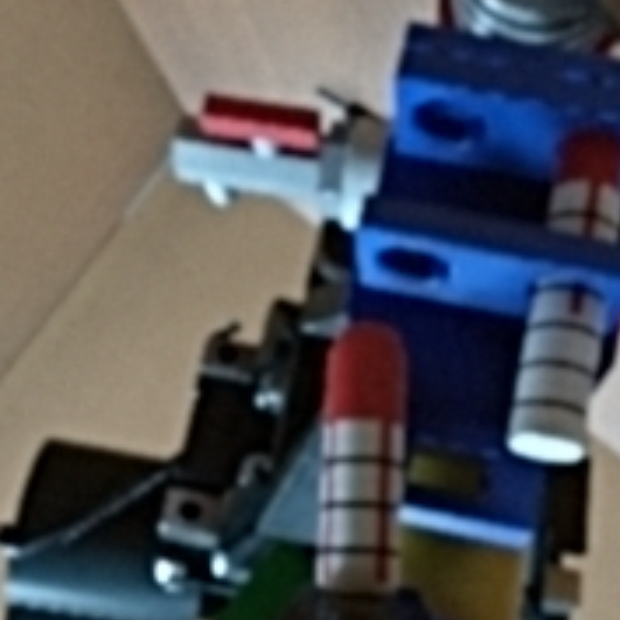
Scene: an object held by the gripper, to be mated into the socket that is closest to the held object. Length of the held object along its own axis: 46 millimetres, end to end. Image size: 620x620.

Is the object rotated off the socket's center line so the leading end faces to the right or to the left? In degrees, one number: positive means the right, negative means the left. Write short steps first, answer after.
Leading end at (368, 331)
30 mm back along its center line: (359, 585)
If it were straight, that would be at (311, 579)
The difference has a component of 47.9 px to the right
At about 8.89 px/mm, that's 47.9 / 8.89 = 5.4 mm
Its tail end leans asin(5.4 / 30) = 10° that way, so its leading end points to the left
Final answer: -10

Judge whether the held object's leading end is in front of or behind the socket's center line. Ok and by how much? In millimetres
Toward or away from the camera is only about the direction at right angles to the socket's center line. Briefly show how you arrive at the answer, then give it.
Leading end at (368, 331), socket at (414, 266)
Gap along the axis ≈ 12.1 mm
Pushed straight in, it lands at (388, 240)
Its miss has a component of 19.4 px toward the viewer
Scale that way ≈ 3.32 px/mm
Offset = 19.4 / 3.32 = 5.8 mm
Final answer: In front, 5.8 mm

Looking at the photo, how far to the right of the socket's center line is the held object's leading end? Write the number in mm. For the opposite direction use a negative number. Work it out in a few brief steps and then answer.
Leading end at (368, 331), socket at (414, 266)
Gap along the axis ≈ 12.1 mm
Pushed straight in, it lands at (388, 240)
Its miss has a component of 30.6 px to the left
Scale that way ≈ 7.96 px/mm
Offset = 30.6 / 7.96 = 3.8 mm
Final answer: -3.8
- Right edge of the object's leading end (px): (400, 333)
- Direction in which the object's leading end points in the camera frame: [0.03, -0.98, 0.21]
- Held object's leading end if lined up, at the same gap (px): (395, 353)
